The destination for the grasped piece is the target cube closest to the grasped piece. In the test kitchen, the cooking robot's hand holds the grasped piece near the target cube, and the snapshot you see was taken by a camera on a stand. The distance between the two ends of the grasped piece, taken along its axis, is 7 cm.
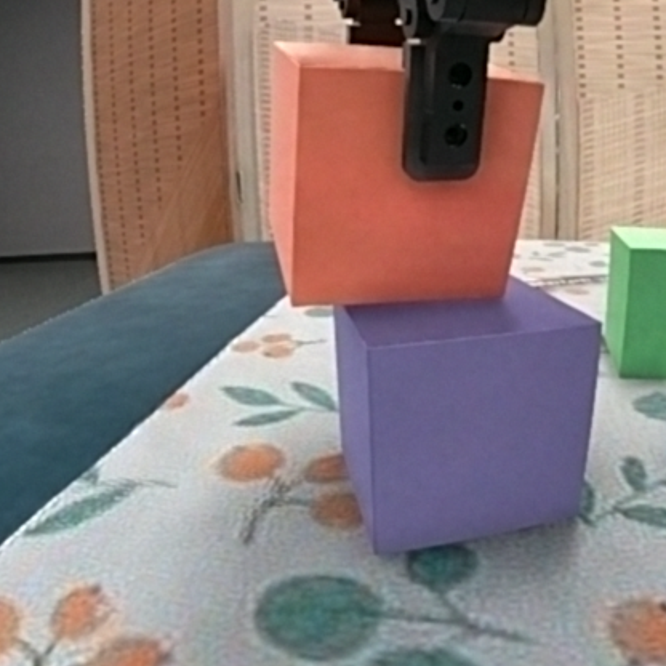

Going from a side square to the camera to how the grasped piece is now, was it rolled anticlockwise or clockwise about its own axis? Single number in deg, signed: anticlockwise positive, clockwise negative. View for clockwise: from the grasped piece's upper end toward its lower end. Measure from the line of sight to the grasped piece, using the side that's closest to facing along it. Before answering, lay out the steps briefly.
Across its lower end, its midline runs from (278, 257) to (465, 251)
Square to the camera, that would run from (279, 244) to (472, 264)
So it's rolled about 17° anticlockwise
So: 17
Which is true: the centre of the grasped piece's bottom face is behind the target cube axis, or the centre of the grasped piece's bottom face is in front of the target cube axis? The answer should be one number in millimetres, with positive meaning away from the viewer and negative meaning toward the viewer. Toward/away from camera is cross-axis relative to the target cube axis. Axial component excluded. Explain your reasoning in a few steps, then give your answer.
Lower end at (375, 253), target cube at (453, 301)
Gap along the axis ≈ 12.5 mm
Pushed straight on, it lands at (377, 287)
Its miss has a component of 15.1 px away from the viewer
Scale that way ≈ 0.74 px/mm
Offset = 15.1 / 0.74 = 20.4 mm
So: 20.4
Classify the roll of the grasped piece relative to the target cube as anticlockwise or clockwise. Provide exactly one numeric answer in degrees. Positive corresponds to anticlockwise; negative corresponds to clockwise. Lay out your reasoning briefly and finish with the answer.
Across its lower end, its midline runs from (278, 257) to (465, 251)
Matched to the target cube, that would run from (277, 254) to (467, 254)
So it's rolled about 4° anticlockwise
So: 4
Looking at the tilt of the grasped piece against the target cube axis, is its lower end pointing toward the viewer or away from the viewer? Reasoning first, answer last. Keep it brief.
If it were straight, the grasped piece would be seen about 79° from end-on
It's seen about 65° from end-on
Its upper end leans 79 - 65 = 14° toward the viewer, so its lower end points away from the viewer
So: Away
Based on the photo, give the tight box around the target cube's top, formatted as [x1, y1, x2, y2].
[330, 271, 604, 348]
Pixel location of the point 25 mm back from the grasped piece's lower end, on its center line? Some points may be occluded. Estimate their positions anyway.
(382, 187)
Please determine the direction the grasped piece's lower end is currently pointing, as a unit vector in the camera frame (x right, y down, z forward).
[-0.07, 0.86, 0.51]
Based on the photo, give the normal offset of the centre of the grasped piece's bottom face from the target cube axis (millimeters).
33.2
